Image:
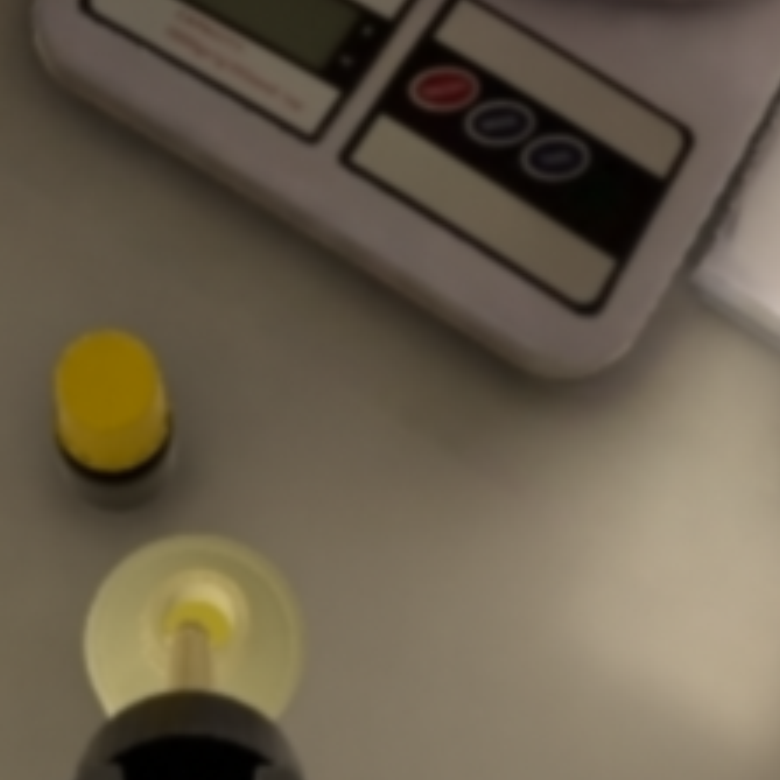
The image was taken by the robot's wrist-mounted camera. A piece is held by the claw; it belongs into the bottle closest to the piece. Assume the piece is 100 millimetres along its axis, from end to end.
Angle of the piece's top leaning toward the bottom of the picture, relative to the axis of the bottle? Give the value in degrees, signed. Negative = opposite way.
24

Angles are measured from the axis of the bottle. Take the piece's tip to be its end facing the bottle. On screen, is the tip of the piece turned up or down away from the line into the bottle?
up

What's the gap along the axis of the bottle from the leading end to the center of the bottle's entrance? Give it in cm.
Can't tell exactly when looking along the axis: about 1.10 to 3.30 cm. A side view would help.

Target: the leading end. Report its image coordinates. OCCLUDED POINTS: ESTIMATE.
(190, 633)

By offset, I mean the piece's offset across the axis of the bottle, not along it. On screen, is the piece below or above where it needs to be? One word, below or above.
below

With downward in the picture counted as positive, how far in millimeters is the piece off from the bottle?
+5.7 mm

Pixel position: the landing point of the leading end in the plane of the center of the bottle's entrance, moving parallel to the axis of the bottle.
(188, 652)

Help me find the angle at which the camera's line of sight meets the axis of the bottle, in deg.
9 deg

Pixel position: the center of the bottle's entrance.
(199, 617)

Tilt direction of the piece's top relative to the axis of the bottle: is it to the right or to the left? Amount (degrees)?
Left, 1 deg

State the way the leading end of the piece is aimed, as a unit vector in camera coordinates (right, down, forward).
[-0.03, -0.10, 1.00]

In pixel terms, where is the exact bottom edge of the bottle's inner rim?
(199, 652)
